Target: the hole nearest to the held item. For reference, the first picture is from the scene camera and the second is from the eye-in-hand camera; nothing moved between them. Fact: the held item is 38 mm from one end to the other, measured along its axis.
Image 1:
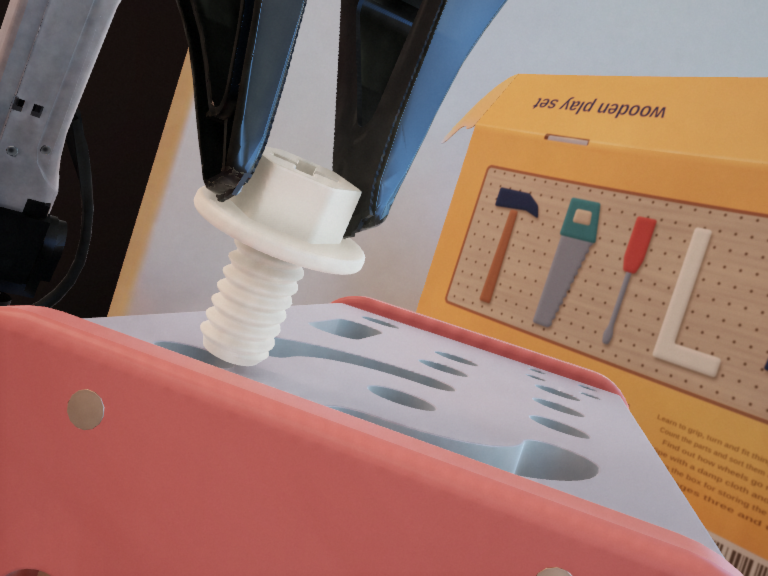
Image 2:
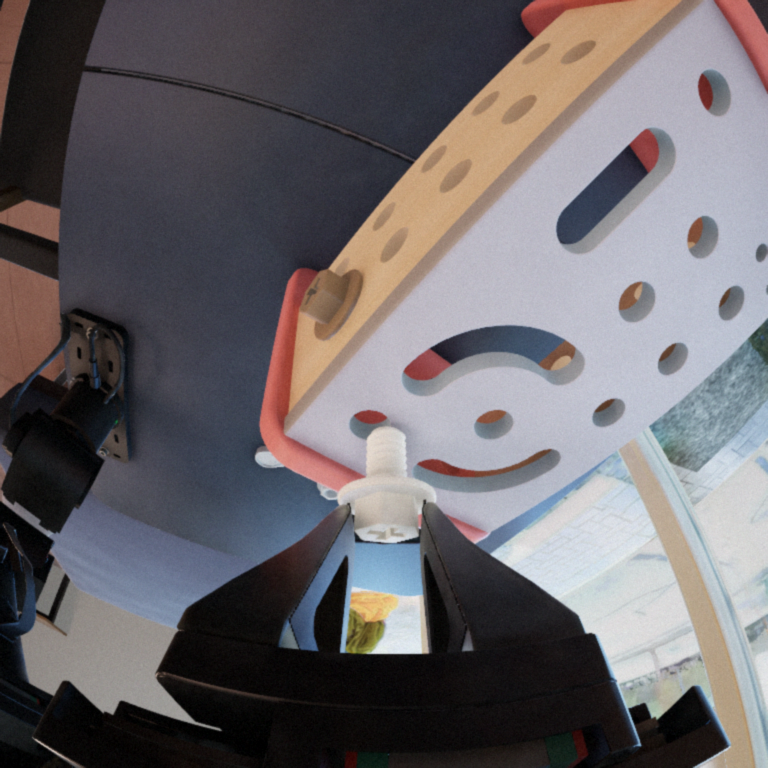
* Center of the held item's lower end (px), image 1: [232, 351]
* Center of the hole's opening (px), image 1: [194, 354]
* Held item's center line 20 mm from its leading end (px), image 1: [270, 258]
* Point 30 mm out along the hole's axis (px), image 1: [241, 204]
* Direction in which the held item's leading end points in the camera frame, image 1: [-0.40, 0.89, 0.24]
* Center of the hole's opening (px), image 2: [369, 425]
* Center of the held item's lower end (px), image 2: [387, 434]
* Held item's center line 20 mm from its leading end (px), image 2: [387, 483]
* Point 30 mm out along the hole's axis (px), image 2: [366, 491]
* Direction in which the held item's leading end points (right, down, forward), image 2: [-0.01, -0.77, 0.64]
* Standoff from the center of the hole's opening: 2.6 mm
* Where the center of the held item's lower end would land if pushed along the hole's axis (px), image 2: [387, 429]
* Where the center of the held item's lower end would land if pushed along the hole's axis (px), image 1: [228, 363]

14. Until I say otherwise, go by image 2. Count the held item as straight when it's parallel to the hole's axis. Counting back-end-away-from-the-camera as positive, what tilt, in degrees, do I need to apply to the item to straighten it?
-12.0 degrees

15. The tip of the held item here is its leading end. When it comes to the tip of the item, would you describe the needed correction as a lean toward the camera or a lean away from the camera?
Away

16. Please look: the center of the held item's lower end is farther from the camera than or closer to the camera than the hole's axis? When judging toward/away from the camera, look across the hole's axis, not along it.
Farther

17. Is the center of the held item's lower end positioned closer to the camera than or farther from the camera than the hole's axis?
Farther

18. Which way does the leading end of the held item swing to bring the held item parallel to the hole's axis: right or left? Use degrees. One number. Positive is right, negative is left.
1.2

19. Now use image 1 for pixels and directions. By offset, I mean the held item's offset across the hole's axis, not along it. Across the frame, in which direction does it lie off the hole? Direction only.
right

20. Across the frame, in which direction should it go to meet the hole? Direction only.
left

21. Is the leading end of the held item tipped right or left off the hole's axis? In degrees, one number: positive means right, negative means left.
-4.4

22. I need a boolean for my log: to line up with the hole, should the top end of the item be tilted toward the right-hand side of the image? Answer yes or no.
no
